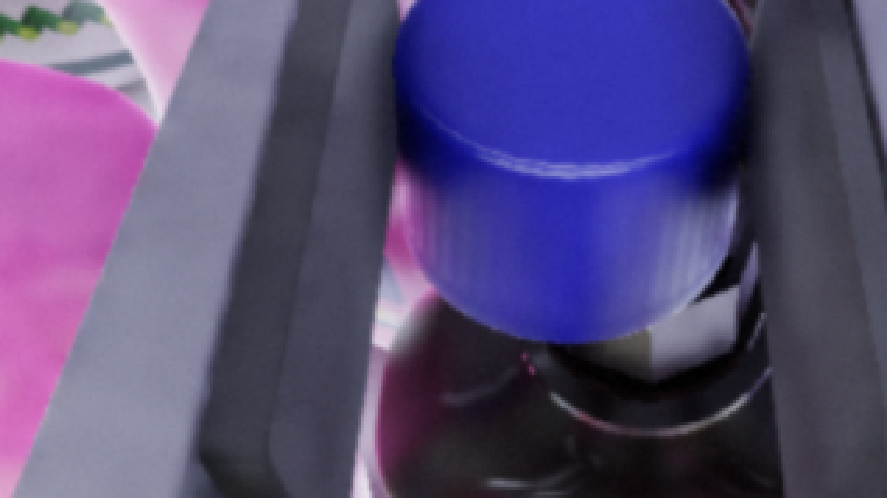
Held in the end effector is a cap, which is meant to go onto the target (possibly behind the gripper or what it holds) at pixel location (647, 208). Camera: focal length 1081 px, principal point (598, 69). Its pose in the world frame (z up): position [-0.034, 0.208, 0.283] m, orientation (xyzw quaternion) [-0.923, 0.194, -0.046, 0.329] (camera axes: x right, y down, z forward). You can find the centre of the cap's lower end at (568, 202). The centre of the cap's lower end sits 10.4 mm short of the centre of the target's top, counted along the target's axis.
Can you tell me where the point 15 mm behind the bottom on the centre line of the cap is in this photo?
(572, 77)
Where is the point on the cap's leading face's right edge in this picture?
(731, 201)
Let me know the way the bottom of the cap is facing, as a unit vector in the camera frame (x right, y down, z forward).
[-0.04, 0.73, 0.68]
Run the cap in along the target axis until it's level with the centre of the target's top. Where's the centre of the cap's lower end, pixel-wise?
(575, 261)
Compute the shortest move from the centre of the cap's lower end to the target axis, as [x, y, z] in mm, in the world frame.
[8.5, 2.4, 0.0]
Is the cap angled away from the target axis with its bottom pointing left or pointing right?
left
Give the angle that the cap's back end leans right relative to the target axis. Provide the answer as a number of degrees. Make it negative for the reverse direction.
5.0
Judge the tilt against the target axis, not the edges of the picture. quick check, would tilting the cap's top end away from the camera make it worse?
yes
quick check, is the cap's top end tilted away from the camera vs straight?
yes
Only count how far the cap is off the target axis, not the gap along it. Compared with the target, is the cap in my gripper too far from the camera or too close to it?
It's too close to the camera.
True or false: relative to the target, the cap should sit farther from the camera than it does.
True
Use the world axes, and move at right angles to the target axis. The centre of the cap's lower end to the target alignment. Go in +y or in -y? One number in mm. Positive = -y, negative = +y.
-2.4
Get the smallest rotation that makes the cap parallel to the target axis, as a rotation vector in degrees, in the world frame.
[6, -7, 0]
